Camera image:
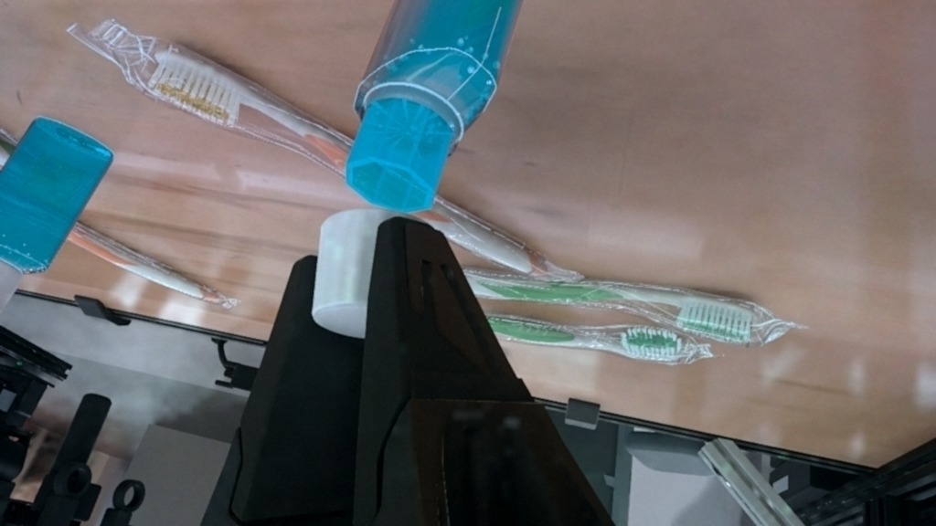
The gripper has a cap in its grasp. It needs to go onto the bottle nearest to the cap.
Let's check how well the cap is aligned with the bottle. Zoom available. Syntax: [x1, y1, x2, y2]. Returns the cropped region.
[300, 100, 480, 280]
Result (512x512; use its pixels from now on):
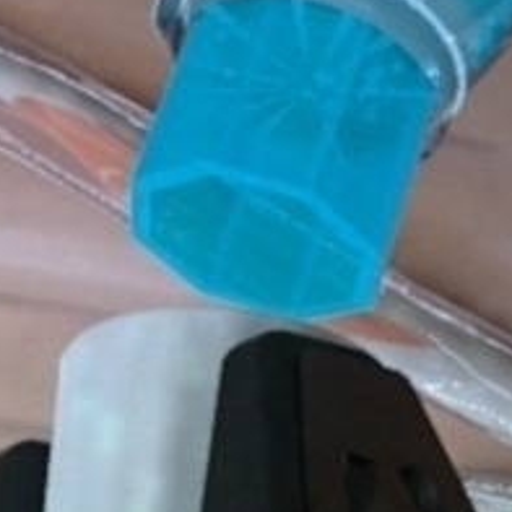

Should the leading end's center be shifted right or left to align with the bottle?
left

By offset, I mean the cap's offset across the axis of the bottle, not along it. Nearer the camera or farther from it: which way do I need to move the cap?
Nearer the camera.

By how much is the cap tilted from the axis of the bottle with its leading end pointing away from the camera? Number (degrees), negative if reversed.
-1

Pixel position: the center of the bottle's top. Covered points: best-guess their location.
(252, 245)

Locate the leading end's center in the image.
(231, 381)

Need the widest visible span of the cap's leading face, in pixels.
340 px

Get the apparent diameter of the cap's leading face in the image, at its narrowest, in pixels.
139 px

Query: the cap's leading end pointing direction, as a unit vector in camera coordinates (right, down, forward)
[0.04, -0.92, 0.38]

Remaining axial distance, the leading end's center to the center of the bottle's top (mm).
5.2 mm

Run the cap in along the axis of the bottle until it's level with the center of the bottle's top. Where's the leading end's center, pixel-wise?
(253, 318)
